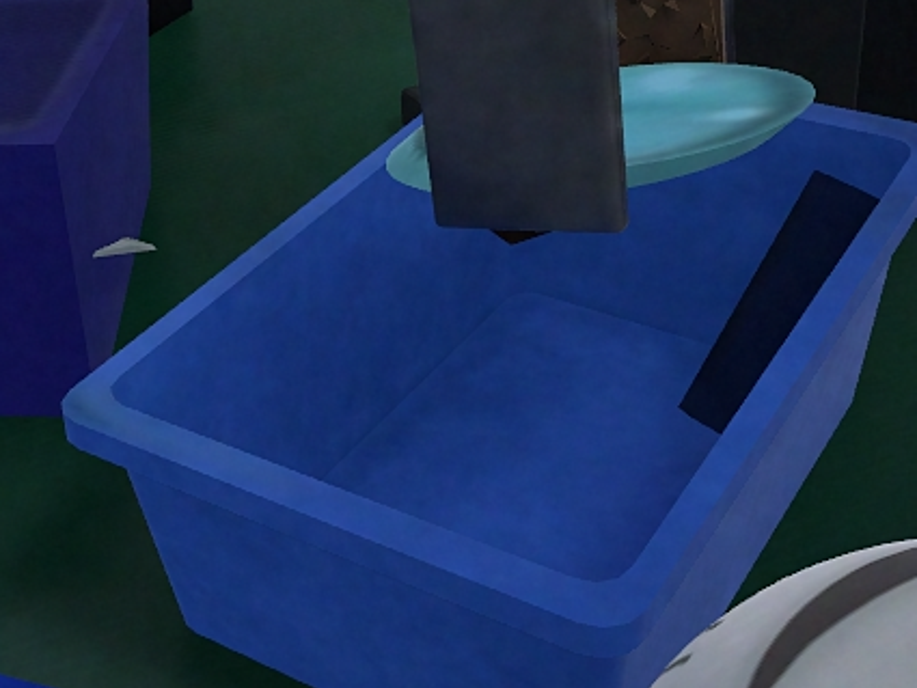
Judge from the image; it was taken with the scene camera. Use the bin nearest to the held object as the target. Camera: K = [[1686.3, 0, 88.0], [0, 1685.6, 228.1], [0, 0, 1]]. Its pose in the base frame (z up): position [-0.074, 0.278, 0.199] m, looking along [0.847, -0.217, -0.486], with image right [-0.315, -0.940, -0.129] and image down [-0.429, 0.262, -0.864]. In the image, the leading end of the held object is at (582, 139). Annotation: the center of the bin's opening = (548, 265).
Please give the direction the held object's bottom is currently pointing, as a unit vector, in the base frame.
[-0.21, 0.01, -0.98]
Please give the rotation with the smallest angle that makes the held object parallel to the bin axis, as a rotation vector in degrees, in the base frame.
[-1, -12, 0]
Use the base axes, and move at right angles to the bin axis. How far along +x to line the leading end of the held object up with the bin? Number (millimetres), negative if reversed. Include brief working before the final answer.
Move right ≈ -5.0 mm, along [-0.54, -0.84, 0.00]
Move to the far side ≈ -1.3 mm, along [0.84, -0.54, 0.00]
x: -5.0 × -0.54 + -1.3 × 0.84 = 1.6 mm
Answer: 1.6
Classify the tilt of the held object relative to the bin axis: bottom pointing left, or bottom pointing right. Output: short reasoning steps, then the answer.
Bottom at (582, 139)
10 mm back along its center line: (576, 77)
If it were straight, that would be at (583, 81)
The difference has a component of 6.8 px left
At about 6.75 px/mm, that's 6.8 / 6.75 = 1.0 mm
Its back end leans asin(1.0 / 10) = 6° that way, so its bottom points right
Answer: Right
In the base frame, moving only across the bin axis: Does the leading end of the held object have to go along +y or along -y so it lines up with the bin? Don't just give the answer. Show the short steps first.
Move right ≈ -5.0 mm, along [-0.54, -0.84, 0.00]
Move to the far side ≈ -1.3 mm, along [0.84, -0.54, 0.00]
y: -5.0 × -0.84 + -1.3 × -0.54 = 4.9 mm
Answer: +y
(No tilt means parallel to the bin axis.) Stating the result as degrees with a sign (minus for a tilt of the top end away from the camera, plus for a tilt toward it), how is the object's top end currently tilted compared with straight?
-11°
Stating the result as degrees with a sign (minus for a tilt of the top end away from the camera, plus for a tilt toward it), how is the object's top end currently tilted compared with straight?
-11°
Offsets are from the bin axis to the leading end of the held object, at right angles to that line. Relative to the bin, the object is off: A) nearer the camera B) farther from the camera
B
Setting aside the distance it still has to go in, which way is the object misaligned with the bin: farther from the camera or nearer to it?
Farther
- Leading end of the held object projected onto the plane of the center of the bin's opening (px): (580, 262)
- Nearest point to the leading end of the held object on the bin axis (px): (549, 143)
